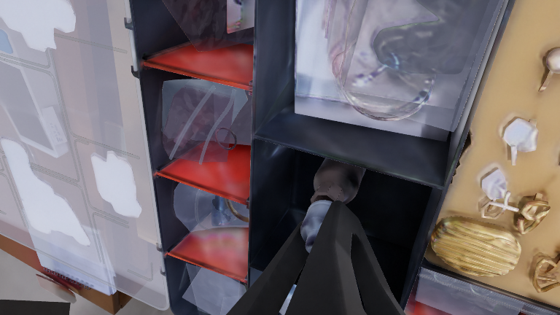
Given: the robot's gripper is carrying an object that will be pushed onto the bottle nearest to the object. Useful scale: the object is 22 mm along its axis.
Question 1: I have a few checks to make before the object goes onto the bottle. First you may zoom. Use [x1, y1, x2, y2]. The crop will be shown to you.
[280, 180, 380, 280]
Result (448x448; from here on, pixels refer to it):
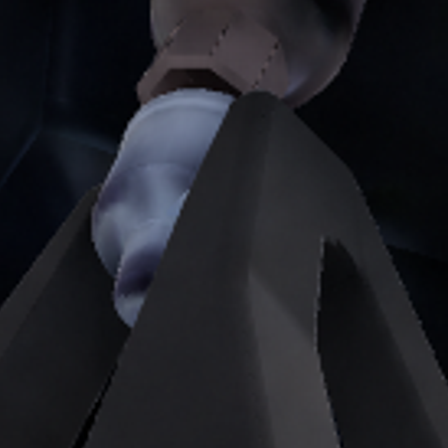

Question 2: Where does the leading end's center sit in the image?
[212, 165]

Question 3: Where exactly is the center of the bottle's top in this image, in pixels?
[199, 109]

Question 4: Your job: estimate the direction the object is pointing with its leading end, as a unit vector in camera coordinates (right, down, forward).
[0.35, -0.41, 0.84]

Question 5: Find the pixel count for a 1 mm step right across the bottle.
10.7

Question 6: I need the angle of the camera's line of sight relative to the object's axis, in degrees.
36.4°

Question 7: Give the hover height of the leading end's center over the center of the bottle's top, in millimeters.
4.2 mm

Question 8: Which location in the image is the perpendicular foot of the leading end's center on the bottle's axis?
[185, 134]

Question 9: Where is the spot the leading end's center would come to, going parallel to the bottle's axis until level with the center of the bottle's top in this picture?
[225, 140]

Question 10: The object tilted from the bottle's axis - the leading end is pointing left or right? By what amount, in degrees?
left, 2.0°

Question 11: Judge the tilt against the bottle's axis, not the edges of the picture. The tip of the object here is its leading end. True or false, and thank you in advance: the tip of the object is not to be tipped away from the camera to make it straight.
True

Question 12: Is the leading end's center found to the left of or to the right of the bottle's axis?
right

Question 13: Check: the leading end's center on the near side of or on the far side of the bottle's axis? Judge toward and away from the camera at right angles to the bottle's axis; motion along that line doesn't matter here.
far side

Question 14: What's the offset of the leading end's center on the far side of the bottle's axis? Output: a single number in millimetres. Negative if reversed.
1.7

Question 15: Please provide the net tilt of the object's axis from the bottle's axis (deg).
5.3°
